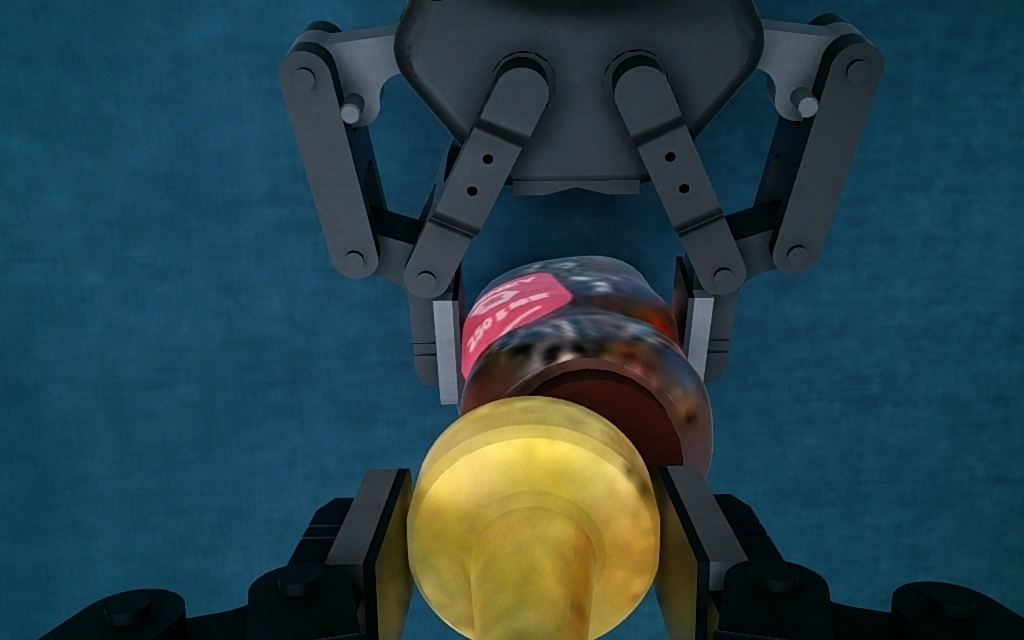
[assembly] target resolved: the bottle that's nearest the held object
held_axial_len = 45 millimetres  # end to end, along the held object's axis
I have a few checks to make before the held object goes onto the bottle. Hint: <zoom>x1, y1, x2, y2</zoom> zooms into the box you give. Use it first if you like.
<zoom>270, 180, 730, 640</zoom>
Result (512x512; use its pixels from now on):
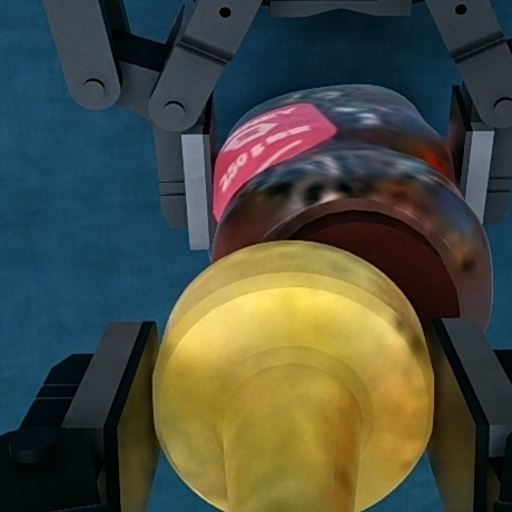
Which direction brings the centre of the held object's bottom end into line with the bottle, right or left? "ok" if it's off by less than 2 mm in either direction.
right
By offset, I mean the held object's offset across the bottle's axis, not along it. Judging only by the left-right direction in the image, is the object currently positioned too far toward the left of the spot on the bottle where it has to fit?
Yes
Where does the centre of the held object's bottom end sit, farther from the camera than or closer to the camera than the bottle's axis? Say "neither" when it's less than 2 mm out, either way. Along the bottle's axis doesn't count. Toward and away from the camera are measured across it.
closer
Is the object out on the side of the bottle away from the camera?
No
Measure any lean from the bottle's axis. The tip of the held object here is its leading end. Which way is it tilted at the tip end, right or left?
right
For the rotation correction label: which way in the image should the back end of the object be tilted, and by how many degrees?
Right, 2°
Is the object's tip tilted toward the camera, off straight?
Yes.
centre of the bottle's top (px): (360, 318)
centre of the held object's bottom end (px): (292, 362)
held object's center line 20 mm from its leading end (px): (293, 429)
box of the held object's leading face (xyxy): [161, 237, 425, 479]
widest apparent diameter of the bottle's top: 199 px
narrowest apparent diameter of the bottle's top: 186 px
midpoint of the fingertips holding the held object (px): (292, 394)
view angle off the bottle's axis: 21°
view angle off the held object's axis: 27°
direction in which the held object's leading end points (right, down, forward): [0.02, -0.26, 0.96]
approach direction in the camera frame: [0.00, -0.20, 0.98]
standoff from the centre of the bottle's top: 2.68 cm
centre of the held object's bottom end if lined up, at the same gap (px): (375, 379)
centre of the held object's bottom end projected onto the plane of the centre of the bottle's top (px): (289, 304)
